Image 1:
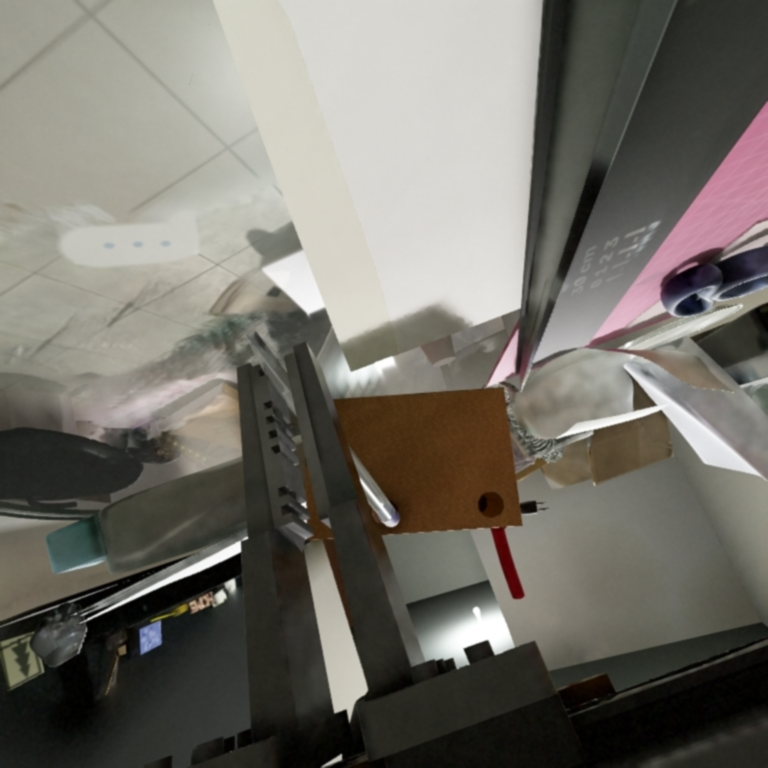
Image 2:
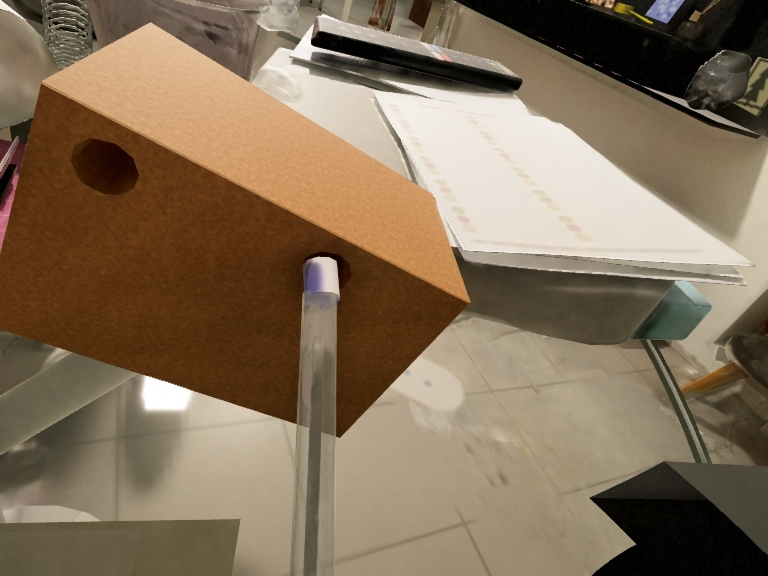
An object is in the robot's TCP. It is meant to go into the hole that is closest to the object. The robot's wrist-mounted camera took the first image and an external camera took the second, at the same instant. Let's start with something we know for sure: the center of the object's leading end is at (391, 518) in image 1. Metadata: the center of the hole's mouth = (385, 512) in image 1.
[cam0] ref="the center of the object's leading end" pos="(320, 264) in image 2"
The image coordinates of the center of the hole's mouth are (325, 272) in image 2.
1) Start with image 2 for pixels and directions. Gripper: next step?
Swing the object's tail end 24° toward the camera, pivoting on its leading end. Move the object 4.2 mm away from the camera. Then slide it straight in.
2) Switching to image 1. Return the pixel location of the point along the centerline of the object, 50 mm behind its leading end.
(359, 477)
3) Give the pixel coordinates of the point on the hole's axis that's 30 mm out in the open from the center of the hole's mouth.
(382, 515)
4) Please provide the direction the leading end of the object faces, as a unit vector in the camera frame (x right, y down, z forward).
[0.26, 0.55, 0.79]
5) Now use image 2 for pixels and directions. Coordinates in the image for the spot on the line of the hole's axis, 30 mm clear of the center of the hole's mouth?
(322, 363)
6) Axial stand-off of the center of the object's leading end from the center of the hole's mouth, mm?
2.6 mm
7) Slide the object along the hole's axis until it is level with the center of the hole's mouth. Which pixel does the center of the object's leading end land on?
(320, 257)
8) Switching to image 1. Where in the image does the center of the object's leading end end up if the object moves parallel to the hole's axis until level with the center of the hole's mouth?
(391, 518)
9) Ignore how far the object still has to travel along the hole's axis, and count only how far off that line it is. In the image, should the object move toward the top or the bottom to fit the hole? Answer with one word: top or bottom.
top
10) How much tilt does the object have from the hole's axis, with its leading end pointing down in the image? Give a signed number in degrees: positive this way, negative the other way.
20
